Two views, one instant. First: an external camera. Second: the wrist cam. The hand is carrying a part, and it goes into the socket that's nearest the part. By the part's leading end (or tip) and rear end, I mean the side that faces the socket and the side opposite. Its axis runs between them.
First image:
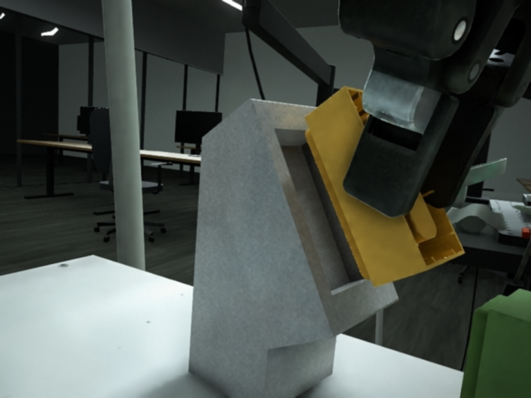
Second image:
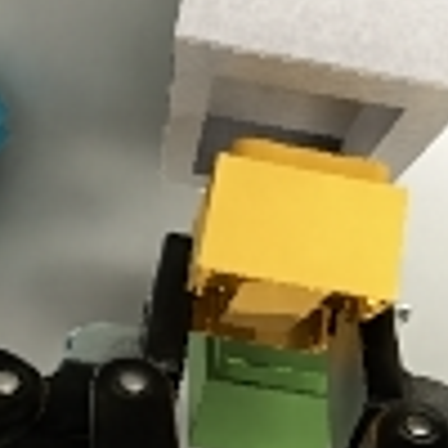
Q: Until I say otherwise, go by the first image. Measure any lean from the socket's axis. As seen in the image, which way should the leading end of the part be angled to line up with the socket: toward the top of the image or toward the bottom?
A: top
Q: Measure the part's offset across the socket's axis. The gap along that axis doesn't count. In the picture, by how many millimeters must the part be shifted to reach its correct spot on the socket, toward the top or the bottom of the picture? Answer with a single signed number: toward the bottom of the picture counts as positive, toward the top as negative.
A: -2 mm
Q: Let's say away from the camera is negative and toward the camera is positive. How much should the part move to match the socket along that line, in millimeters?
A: +2 mm
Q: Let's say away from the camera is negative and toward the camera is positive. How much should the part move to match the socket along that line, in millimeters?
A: +2 mm
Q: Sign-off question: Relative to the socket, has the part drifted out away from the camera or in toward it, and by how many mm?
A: Out away from the camera, 2 mm
